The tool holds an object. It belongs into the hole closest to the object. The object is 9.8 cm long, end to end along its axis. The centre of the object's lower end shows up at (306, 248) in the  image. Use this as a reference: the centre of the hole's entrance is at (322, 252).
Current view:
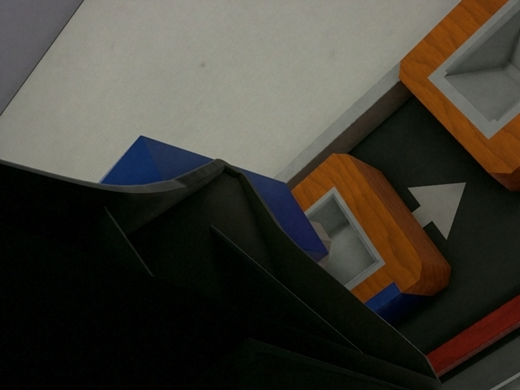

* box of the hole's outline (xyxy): [275, 194, 377, 311]
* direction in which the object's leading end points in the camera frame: [0.58, 0.16, 0.80]
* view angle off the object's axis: 31°
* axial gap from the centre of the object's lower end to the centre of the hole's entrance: 16.5 mm
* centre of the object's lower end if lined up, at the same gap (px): (300, 247)
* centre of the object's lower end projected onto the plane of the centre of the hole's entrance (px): (328, 252)
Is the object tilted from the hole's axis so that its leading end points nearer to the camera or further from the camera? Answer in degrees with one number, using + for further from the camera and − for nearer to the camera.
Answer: 1
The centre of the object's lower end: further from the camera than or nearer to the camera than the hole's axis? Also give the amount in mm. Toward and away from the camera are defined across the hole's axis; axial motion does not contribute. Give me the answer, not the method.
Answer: 2.4 mm nearer
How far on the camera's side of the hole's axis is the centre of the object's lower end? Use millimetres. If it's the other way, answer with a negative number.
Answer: 2.4
